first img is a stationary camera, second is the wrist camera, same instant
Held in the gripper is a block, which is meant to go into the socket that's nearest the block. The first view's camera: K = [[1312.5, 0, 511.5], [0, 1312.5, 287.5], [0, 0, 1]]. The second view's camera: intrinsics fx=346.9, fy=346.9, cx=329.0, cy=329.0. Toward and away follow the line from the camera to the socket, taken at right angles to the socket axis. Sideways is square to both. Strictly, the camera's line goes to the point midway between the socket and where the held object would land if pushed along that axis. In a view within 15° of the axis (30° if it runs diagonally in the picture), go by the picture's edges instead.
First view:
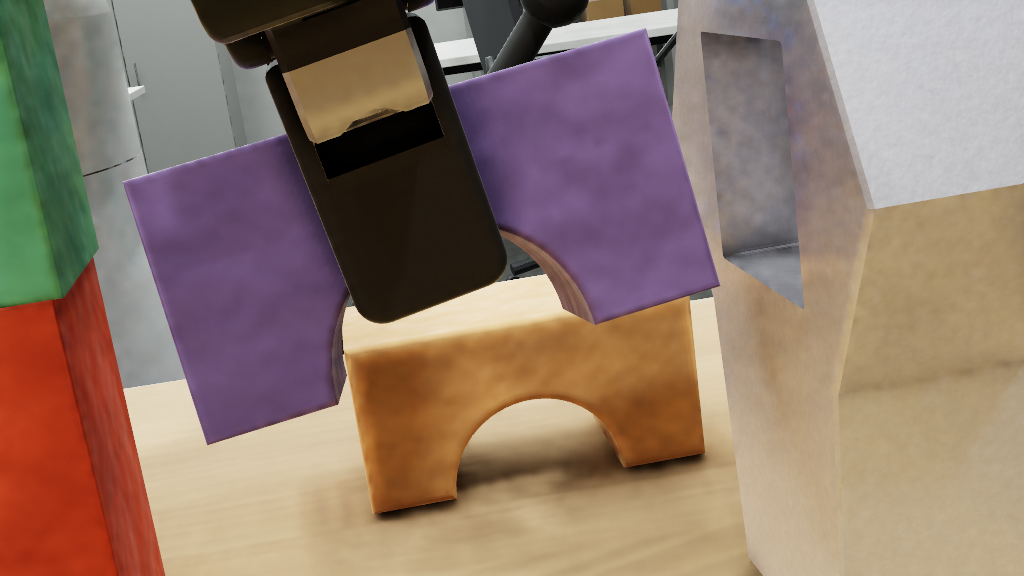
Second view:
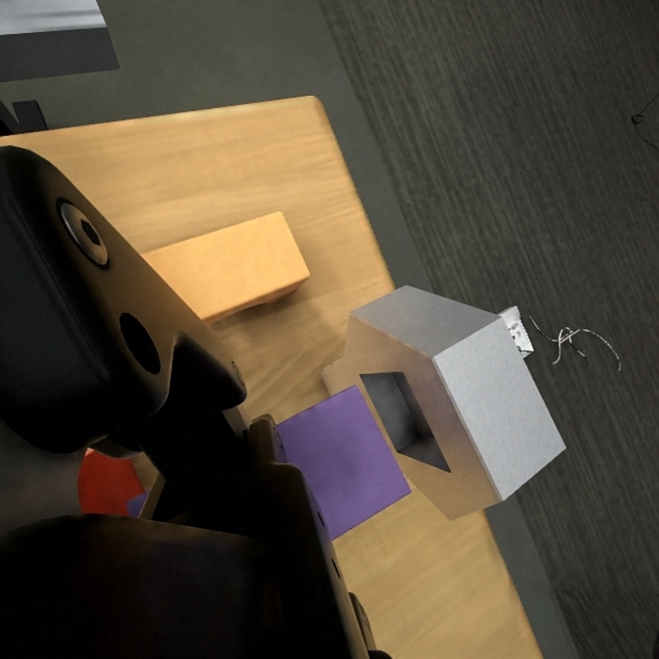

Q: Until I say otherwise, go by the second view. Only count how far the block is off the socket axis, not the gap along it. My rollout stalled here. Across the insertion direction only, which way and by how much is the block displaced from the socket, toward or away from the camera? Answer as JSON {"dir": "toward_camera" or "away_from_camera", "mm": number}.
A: {"dir": "toward_camera", "mm": 2}
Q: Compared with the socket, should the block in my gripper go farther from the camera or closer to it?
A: It should go farther from the camera.
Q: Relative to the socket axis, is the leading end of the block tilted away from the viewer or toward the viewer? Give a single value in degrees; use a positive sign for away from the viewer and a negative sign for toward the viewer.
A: -7
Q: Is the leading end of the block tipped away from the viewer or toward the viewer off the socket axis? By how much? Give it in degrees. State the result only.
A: Toward, 7 deg
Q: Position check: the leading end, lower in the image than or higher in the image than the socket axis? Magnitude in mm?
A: 0 mm
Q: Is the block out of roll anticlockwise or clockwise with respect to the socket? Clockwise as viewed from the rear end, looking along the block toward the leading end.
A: Anticlockwise
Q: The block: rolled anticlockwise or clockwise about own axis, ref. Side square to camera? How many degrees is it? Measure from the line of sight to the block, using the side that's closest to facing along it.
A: Clockwise, 7 deg
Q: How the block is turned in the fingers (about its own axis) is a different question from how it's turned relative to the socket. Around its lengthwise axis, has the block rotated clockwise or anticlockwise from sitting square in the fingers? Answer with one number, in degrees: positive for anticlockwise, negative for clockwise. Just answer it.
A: 14
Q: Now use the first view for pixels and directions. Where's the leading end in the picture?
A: [658, 163]
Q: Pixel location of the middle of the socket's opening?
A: [748, 161]
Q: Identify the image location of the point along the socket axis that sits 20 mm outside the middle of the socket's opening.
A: [622, 182]
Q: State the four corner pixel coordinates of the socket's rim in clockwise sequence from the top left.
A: [700, 31], [781, 41], [804, 310], [723, 257]
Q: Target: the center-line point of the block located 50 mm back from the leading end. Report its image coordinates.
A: [342, 258]
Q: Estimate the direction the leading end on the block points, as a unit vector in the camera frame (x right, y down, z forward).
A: [0.95, -0.29, 0.07]
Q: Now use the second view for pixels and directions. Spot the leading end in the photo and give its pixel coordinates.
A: [370, 434]
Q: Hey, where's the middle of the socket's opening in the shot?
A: [399, 417]
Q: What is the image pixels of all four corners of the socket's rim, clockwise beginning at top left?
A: [358, 374], [402, 371], [452, 473], [396, 452]
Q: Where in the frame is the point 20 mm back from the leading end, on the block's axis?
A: [321, 461]
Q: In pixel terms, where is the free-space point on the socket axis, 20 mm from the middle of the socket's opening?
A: [356, 444]
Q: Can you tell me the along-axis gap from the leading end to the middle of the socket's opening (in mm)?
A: 14 mm
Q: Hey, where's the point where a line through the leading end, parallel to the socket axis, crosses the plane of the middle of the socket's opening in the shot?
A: [400, 415]
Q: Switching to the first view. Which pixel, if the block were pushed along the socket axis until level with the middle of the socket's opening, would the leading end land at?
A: [745, 149]
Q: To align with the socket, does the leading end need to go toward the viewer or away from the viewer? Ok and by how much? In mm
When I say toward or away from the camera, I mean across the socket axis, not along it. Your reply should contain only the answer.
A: Toward, 1 mm
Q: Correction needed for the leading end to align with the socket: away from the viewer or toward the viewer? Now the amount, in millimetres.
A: Toward, 1 mm
